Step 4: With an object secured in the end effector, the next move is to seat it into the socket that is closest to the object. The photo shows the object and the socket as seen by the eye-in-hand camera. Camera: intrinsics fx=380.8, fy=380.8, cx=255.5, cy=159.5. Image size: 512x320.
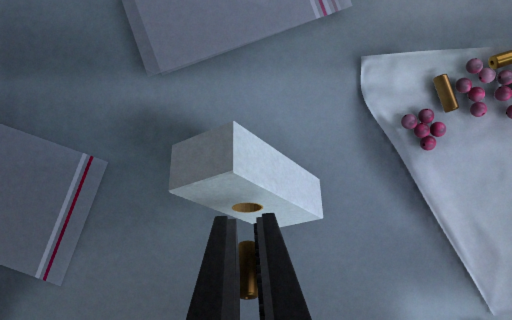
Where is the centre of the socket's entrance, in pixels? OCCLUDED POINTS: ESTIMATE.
(247, 207)

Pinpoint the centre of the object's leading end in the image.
(247, 243)

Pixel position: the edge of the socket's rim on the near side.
(247, 203)

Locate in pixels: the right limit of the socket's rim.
(261, 207)

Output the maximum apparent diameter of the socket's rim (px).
28

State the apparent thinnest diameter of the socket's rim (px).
9

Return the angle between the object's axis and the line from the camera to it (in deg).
70.5

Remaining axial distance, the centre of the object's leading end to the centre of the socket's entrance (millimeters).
15.0 mm

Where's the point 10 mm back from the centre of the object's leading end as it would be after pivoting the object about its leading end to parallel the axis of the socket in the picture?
(248, 270)

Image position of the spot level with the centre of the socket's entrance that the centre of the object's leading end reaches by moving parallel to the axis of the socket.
(247, 204)

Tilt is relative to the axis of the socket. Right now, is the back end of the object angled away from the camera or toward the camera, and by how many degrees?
Toward the camera, 6.0 degrees

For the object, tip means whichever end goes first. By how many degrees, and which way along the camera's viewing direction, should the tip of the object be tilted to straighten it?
6.0° toward the camera

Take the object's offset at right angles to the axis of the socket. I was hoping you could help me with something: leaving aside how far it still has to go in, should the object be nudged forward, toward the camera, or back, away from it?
back

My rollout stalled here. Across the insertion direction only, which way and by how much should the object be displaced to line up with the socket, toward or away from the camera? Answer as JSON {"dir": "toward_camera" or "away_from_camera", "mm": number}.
{"dir": "away_from_camera", "mm": 4.1}
